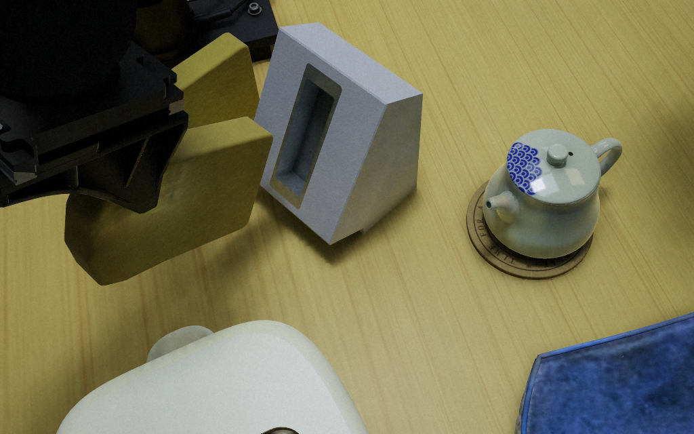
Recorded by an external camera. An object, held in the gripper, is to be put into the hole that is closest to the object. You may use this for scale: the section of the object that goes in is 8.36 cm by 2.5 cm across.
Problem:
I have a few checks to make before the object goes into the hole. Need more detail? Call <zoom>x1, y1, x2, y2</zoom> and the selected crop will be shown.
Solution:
<zoom>30, 0, 420, 390</zoom>
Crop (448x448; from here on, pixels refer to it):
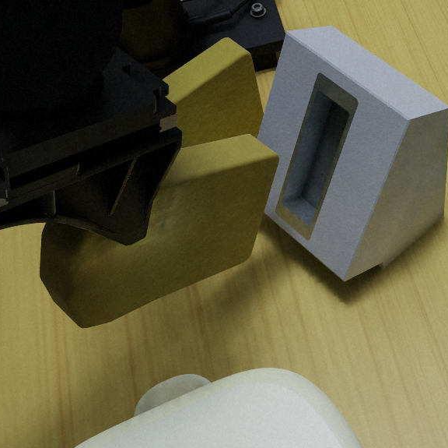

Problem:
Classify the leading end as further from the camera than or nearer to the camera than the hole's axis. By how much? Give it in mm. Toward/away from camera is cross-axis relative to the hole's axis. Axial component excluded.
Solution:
32.4 mm further

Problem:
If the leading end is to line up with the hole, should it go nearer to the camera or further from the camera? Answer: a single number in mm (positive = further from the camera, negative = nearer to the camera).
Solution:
-32.4

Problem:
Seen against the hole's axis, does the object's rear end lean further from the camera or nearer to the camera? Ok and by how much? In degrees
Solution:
3° nearer

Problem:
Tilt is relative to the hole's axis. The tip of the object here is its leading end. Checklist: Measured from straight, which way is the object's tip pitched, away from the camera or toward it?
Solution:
The tip is pitched 3° away from the camera.

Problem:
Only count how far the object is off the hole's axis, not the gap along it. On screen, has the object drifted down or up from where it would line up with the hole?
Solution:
Down

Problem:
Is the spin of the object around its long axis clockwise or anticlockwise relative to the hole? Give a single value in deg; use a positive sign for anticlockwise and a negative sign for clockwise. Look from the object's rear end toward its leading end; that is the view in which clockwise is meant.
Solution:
1

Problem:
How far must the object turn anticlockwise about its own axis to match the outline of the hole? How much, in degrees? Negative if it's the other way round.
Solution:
-1
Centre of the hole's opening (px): (313, 161)
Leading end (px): (252, 198)
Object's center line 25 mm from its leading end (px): (222, 208)
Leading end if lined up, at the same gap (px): (280, 171)
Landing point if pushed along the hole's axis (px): (285, 187)
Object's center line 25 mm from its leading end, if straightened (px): (221, 208)
